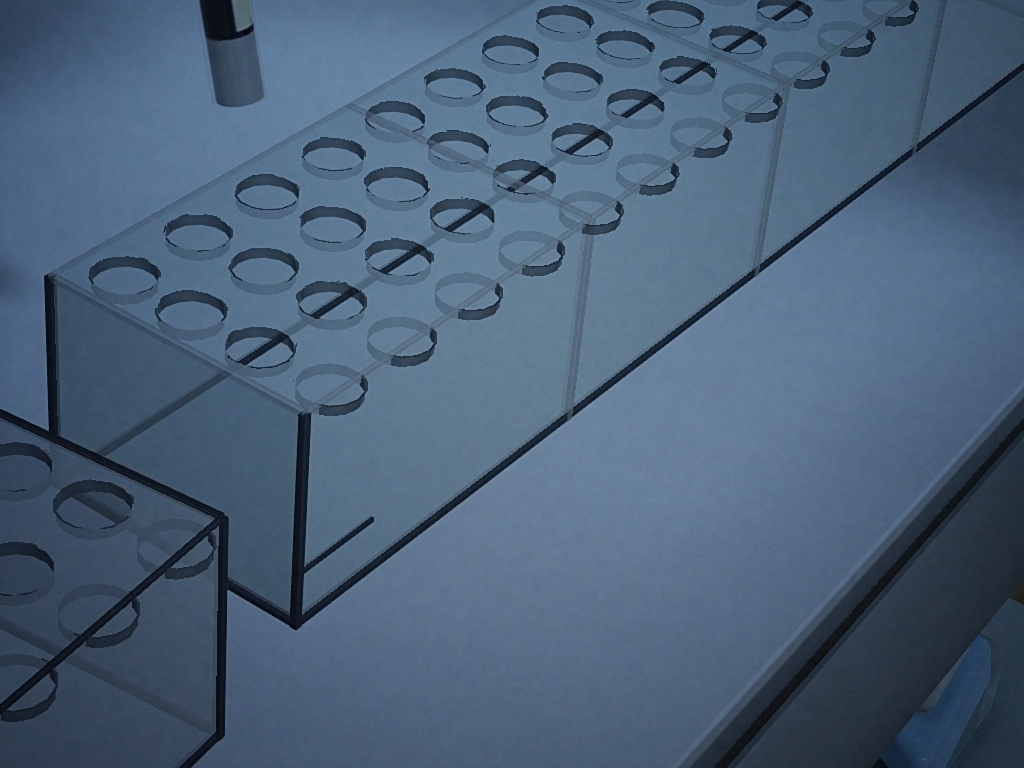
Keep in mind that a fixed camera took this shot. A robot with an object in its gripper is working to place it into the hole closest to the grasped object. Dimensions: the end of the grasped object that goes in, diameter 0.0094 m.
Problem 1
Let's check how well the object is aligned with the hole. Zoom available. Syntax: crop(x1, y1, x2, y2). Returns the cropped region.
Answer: crop(90, 0, 530, 440)
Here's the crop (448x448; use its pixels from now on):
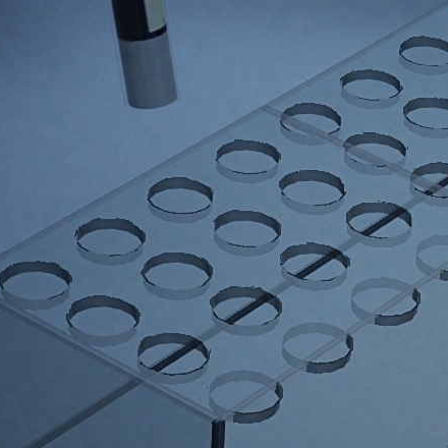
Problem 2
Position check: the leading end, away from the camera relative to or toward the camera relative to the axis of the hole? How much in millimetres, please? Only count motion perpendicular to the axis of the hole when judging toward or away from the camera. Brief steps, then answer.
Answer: Leading end at x=152, y=99, hole at x=176, y=271
Gap along the axis ≈ 33.6 mm
Pushed straight in, it lands at x=151, y=267
Its miss has a component of 4.0 px away from the camera
Scale that way ≈ 3.29 px/mm
Offset = 4.0 / 3.29 = 1.2 mm
=> away, 1.2 mm
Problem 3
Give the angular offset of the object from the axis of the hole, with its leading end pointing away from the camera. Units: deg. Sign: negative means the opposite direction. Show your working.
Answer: If it were straight, the object would be seen about 59° from end-on
It's seen about 68° from end-on
Its rear end leans 68 - 59 = 9° away from the camera, so its leading end points toward the camera
=> -9
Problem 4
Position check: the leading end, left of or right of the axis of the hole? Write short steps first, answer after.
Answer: Leading end at x=152, y=99, hole at x=176, y=271
Gap along the axis ≈ 33.6 mm
Pushed straight in, it lands at x=151, y=267
Its miss has a component of 25.9 px left
Scale that way ≈ 5.82 px/mm
Offset = 25.9 / 5.82 = 4.5 mm
=> left
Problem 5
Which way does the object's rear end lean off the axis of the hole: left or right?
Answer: left
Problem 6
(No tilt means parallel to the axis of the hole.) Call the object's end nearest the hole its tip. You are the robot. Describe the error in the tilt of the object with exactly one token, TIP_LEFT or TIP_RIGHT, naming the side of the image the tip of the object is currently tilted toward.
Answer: TIP_RIGHT
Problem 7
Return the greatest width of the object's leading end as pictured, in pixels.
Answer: 58 px
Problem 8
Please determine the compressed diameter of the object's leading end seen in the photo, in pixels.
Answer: 21 px
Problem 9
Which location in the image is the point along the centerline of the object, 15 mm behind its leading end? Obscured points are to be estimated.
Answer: x=138, y=13
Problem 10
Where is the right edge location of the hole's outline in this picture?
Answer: x=211, y=272
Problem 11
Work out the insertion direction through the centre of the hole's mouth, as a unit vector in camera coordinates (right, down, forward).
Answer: [-0.07, 0.80, 0.60]
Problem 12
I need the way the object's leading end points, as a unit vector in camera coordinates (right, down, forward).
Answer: [0.10, 0.87, 0.48]
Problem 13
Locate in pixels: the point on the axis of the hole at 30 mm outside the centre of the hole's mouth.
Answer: x=179, y=122
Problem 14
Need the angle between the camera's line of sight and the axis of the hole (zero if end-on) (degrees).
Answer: 55°
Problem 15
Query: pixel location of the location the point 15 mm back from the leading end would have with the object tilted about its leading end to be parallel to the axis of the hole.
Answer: x=153, y=18
